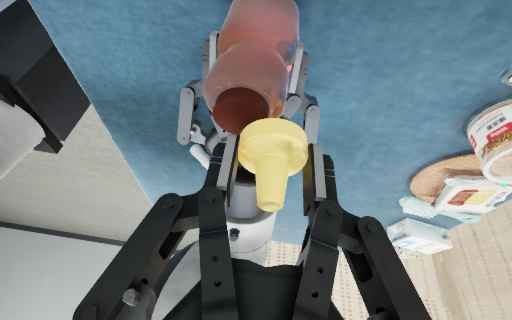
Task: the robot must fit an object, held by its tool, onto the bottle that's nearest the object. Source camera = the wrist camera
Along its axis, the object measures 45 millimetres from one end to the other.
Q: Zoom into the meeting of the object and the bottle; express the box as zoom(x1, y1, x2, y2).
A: zoom(150, 60, 360, 270)
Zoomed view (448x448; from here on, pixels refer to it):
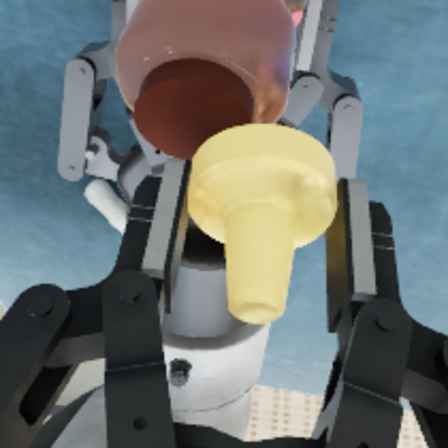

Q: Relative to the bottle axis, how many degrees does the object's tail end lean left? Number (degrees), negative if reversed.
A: -3

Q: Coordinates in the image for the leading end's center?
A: (262, 174)

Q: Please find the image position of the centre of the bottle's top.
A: (192, 124)

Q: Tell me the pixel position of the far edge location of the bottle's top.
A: (188, 162)

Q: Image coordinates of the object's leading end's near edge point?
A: (276, 123)

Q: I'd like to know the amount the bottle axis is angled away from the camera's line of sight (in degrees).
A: 48°

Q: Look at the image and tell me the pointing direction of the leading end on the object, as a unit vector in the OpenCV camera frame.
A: [0.08, -0.81, 0.58]

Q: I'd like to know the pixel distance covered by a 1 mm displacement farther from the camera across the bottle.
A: 2.2

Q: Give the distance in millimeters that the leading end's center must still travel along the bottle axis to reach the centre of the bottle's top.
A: 14.6 mm

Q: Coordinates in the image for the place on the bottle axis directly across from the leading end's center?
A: (183, 161)

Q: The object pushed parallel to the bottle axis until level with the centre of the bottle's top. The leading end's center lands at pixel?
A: (267, 137)

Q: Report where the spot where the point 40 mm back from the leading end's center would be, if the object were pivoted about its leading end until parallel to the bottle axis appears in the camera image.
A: (246, 298)
